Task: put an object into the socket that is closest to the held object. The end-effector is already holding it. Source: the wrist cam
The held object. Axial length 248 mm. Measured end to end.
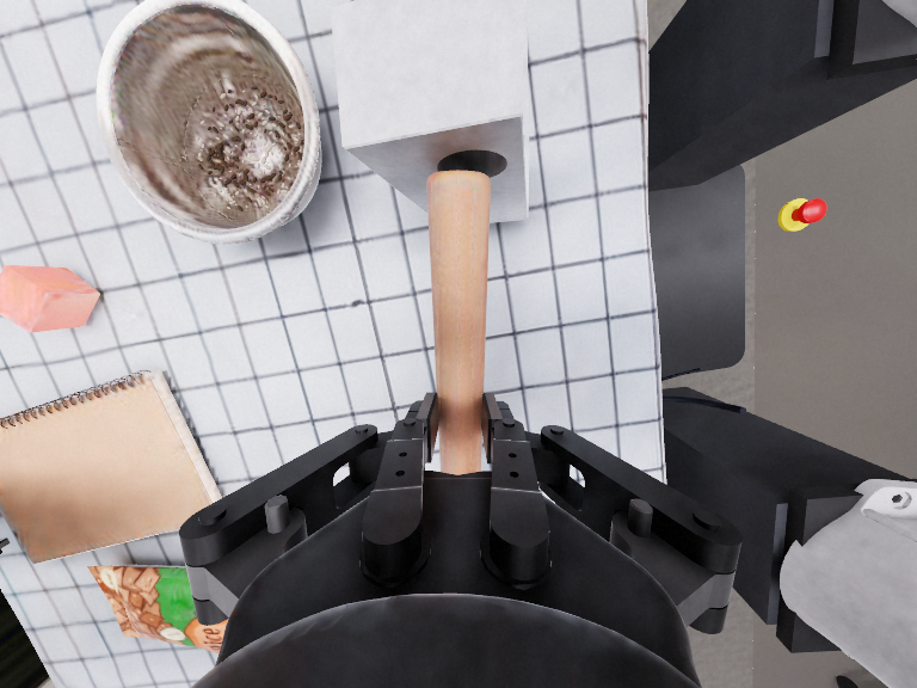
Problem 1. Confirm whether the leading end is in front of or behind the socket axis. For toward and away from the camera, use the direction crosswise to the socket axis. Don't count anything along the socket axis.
In front
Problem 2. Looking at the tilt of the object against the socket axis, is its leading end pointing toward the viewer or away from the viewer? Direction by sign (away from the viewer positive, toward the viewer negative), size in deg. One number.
-13.3
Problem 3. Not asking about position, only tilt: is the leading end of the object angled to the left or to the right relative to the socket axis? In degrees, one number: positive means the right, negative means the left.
1.0
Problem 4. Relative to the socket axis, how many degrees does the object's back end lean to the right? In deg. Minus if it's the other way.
-1.0
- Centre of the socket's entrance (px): (471, 167)
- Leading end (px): (458, 174)
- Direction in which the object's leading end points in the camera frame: [-0.01, -0.92, -0.39]
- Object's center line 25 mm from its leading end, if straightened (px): (459, 236)
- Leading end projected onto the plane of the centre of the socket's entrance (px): (457, 162)
